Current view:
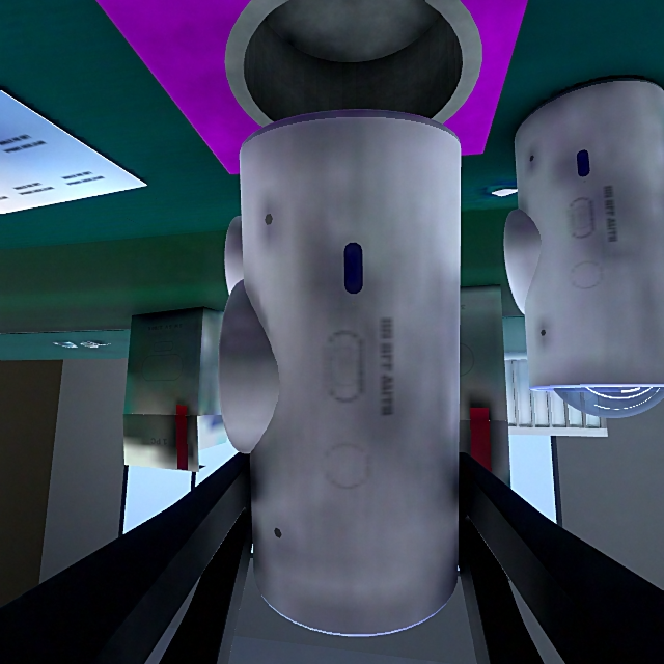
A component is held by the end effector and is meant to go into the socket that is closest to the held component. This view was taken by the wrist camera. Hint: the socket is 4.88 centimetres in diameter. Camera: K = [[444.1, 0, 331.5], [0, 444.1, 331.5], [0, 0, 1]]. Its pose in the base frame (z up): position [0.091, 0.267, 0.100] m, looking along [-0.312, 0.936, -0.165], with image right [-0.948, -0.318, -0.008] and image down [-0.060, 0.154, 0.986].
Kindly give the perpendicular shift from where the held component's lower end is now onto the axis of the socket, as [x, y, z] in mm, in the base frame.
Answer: [-0.6, -0.1, 0.0]
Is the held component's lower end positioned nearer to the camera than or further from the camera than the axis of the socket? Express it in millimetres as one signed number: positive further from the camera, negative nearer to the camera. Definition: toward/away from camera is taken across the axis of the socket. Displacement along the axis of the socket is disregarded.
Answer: -0.1
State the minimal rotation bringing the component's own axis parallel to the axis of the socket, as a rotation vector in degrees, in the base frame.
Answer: [13, 6, 0]
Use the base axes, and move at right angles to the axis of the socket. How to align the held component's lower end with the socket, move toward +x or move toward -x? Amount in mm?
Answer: 0.6 mm -x
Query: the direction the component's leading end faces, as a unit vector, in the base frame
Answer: [0.10, -0.23, -0.97]
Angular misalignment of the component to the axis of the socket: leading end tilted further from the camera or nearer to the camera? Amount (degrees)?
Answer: 14 deg nearer
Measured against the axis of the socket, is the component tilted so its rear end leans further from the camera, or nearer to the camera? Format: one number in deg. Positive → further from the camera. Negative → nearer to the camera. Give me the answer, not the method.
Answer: 14
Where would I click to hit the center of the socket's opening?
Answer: (351,83)
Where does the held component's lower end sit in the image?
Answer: (348,150)
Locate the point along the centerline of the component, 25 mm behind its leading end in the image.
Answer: (350,264)
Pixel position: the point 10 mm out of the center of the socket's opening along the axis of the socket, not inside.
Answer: (351,122)
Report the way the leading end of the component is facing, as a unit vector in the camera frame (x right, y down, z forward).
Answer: [-0.02, -1.00, -0.08]
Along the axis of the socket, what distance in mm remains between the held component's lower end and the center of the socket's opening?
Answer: 16.9 mm
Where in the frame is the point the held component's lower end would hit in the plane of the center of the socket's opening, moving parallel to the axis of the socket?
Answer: (349,82)
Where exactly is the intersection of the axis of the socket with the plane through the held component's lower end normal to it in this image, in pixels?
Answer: (351,151)
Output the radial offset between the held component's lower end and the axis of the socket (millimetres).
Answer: 0.6
